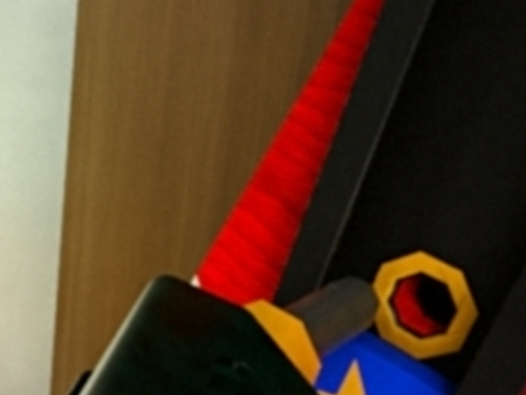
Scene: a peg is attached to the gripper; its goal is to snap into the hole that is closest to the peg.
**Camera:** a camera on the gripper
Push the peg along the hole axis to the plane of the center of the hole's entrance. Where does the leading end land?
[386, 290]
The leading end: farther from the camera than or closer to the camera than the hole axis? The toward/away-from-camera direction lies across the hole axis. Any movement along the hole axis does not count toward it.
Farther
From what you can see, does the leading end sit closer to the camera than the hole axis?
No
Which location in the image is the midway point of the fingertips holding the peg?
[159, 346]
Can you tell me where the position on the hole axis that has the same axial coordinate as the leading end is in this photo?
[392, 315]
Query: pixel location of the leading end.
[359, 298]
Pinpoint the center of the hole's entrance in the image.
[419, 306]
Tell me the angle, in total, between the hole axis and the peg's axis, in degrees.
8
